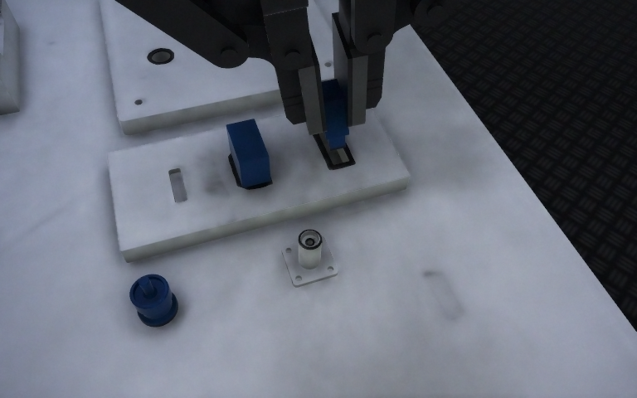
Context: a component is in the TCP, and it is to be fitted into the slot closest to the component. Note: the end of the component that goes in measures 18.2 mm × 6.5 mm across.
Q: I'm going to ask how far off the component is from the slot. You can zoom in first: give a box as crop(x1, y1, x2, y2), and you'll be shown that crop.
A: crop(260, 50, 410, 200)
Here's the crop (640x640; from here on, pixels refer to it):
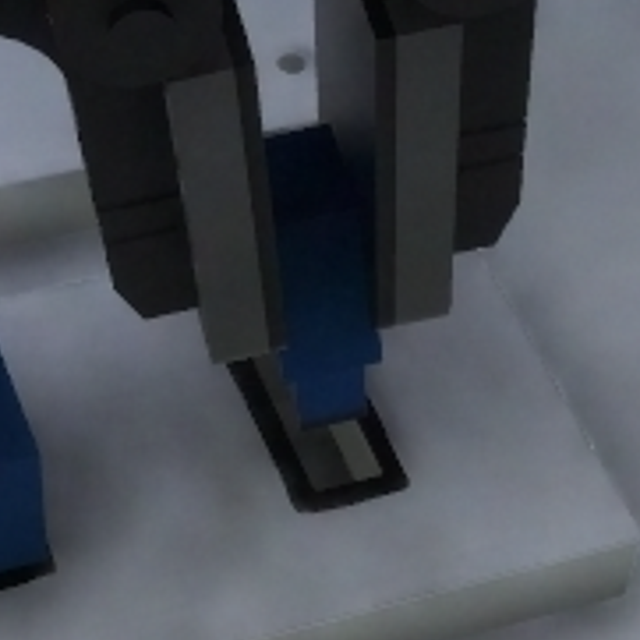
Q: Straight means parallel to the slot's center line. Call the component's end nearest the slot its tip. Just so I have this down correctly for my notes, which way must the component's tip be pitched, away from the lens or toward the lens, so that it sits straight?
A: Toward
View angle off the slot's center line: 42°
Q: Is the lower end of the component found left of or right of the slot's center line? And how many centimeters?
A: Left, 0.11 cm
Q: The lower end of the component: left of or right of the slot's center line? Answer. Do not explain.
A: Left
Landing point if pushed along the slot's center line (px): (305, 403)
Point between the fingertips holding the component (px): (301, 211)
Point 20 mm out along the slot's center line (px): (328, 265)
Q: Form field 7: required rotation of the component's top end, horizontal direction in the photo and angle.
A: Right, 5°
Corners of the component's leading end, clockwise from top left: (255, 283), (318, 268), (366, 416), (300, 432)
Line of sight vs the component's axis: 35°
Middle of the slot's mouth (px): (316, 411)
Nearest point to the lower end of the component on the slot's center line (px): (320, 357)
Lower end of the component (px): (309, 348)
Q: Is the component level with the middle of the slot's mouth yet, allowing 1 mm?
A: No
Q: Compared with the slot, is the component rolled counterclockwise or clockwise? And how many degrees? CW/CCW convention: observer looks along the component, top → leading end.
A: Clockwise, 6°
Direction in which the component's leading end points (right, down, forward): [0.07, 0.47, 0.88]
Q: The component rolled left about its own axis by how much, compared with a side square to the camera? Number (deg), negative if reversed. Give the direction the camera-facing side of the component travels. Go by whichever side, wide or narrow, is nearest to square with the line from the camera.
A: -11
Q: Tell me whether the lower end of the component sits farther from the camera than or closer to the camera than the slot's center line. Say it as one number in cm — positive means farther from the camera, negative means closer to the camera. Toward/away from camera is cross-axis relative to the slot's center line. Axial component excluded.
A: 0.10
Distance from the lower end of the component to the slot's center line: 0.15 cm
